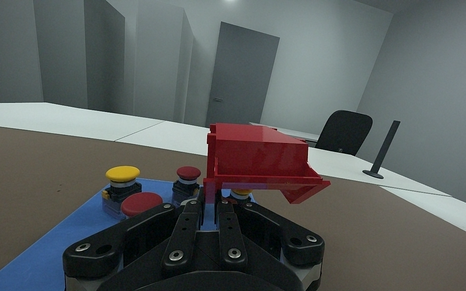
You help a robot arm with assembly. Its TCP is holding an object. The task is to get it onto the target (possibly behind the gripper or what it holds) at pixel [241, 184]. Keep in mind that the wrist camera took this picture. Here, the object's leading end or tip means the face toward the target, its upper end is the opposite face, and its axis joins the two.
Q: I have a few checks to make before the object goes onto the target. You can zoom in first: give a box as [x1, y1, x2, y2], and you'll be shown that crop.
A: [200, 110, 350, 260]
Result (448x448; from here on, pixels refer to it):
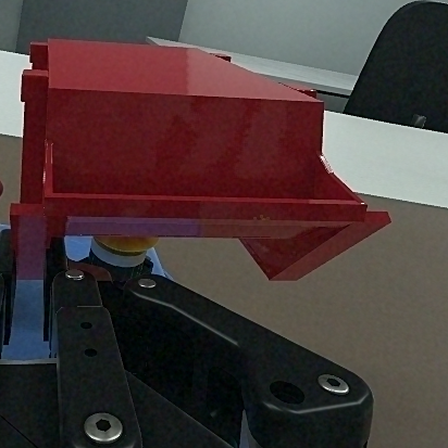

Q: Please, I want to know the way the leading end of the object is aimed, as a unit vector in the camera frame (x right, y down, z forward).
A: [-0.08, 0.97, 0.24]

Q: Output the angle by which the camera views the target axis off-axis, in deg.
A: 63 degrees

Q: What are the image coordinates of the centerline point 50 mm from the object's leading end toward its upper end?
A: x=139, y=108

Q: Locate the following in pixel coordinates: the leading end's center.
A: x=129, y=200

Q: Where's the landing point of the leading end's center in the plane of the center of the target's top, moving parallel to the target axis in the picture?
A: x=124, y=223

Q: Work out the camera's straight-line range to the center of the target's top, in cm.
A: 26.2 cm

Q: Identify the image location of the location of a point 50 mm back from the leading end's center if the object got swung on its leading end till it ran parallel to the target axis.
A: x=150, y=110

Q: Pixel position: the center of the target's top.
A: x=124, y=221

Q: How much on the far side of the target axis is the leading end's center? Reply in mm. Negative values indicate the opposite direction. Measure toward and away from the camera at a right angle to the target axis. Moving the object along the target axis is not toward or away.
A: -2.2

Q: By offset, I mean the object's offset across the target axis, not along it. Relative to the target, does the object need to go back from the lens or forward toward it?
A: Back from the lens, 2.2 mm.
